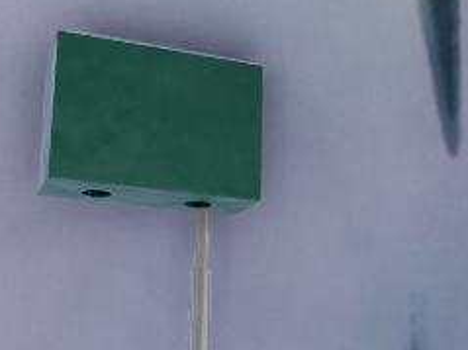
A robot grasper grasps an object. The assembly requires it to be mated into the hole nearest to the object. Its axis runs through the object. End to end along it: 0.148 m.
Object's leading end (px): (203, 210)
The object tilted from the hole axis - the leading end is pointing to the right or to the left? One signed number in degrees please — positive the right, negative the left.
0
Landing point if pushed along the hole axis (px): (203, 206)
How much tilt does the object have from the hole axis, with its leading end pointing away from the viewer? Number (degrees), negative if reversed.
13
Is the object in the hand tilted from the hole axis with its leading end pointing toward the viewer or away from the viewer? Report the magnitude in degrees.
13° away
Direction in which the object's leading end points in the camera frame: [0.02, -0.91, 0.42]
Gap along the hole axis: 1 mm
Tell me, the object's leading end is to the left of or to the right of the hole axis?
Right
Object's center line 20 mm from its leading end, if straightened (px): (200, 293)
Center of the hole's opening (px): (197, 204)
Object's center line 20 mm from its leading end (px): (200, 289)
